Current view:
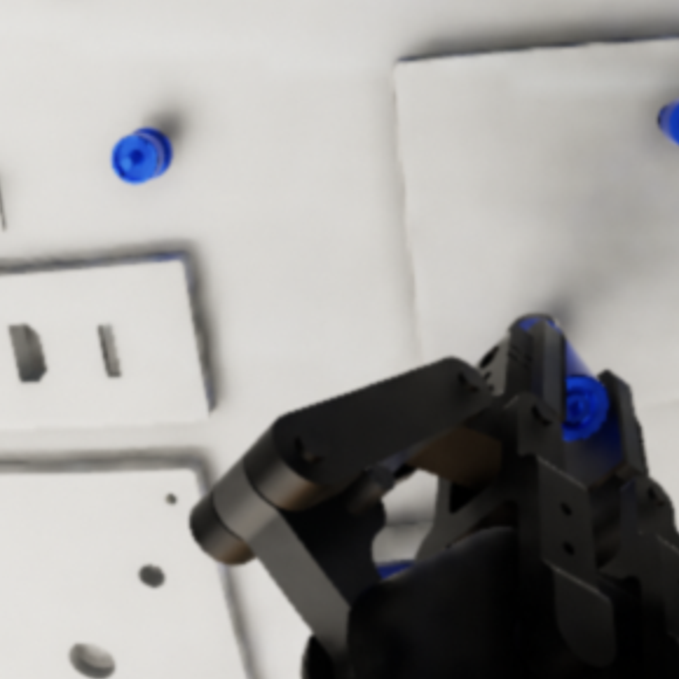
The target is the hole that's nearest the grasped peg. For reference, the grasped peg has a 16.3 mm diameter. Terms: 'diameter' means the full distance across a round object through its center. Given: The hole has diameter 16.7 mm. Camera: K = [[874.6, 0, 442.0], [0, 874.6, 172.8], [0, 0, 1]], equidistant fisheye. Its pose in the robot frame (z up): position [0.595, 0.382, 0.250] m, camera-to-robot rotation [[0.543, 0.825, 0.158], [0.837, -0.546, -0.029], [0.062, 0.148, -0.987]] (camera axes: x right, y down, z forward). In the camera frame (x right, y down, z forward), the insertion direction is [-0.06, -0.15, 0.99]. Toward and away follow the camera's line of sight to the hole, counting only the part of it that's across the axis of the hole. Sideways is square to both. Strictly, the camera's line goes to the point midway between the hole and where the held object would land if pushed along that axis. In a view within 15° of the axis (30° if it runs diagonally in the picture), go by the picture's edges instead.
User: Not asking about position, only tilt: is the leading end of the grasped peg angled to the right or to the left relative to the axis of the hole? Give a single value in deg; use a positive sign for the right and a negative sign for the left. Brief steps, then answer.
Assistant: Leading end at [534, 345]
30 mm back along its center line: [557, 381]
If it were straight, that would be at [553, 386]
The difference has a component of 5.5 px to the right
At about 4.07 px/mm, that's 5.5 / 4.07 = 1.4 mm
Its back end leans asin(1.4 / 30) = 3° that way, so its leading end points to the left
Answer: -3

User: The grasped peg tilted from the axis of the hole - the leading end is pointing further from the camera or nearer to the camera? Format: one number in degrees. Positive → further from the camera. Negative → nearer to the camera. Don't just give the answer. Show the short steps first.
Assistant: If it were straight, the grasped peg would be seen about 22° from end-on
It's seen about 21° from end-on
Its back end leans 22 - 21 = 1° nearer to the camera, so its leading end points further from the camera
Answer: 1

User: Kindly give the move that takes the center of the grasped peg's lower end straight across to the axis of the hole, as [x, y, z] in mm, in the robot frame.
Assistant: [-0.1, 0.5, 0.0]

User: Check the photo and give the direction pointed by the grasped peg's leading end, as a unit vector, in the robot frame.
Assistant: [0.02, -0.05, -1.00]

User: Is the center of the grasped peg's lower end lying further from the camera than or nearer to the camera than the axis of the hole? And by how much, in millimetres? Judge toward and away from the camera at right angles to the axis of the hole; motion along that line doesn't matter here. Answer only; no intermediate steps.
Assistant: 0.2 mm further

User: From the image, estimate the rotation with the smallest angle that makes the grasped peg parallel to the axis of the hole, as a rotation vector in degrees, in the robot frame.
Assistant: [3, 1, 0]
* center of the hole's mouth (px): [534, 341]
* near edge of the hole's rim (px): [522, 316]
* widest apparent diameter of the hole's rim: 60 px
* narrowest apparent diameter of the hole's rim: 54 px
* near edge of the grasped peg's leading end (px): [522, 320]
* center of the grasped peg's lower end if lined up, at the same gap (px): [535, 344]
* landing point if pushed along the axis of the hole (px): [533, 342]
